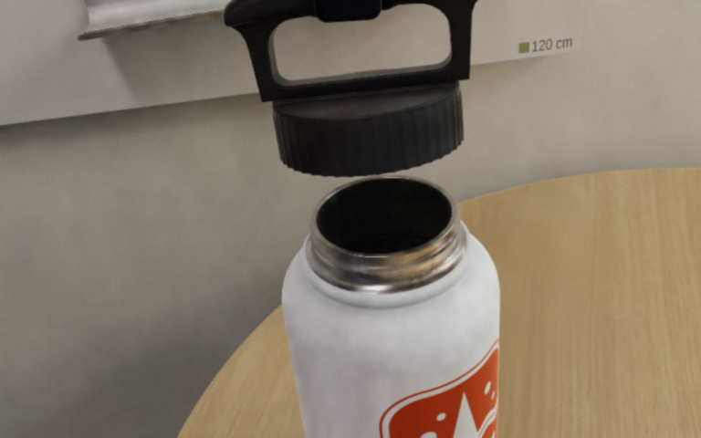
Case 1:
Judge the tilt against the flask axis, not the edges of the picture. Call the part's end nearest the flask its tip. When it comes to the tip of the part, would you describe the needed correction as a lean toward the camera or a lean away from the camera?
Away
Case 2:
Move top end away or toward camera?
toward
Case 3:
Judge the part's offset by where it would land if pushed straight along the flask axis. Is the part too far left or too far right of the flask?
left
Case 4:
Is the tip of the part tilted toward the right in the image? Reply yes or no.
yes
